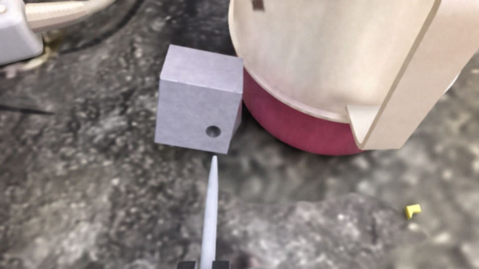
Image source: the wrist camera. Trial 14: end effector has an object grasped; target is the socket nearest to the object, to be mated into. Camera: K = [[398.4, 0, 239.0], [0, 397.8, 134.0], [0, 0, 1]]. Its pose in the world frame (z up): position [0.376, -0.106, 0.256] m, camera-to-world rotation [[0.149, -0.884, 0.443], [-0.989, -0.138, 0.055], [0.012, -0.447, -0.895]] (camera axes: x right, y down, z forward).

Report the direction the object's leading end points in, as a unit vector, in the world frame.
[0.93, 0.13, -0.35]
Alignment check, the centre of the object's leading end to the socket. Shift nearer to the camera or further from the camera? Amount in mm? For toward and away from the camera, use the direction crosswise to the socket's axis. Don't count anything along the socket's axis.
9.1 mm nearer
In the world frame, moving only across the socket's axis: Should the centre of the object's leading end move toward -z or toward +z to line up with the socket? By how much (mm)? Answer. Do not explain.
8.5 mm +z
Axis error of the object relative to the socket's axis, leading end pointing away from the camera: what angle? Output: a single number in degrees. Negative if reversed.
-2
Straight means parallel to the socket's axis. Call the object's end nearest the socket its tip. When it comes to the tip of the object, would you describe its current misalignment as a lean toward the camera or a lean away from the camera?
Toward
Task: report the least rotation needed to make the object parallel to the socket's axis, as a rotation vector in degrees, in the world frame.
[-1, 2, -1]
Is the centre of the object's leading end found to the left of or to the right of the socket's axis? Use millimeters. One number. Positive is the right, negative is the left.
2.1
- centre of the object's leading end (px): [214, 157]
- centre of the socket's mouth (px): [213, 131]
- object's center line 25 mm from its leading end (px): [212, 193]
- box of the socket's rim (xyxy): [206, 125, 220, 137]
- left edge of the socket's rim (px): [206, 130]
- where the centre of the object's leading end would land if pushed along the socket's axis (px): [216, 144]
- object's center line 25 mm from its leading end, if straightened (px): [211, 192]
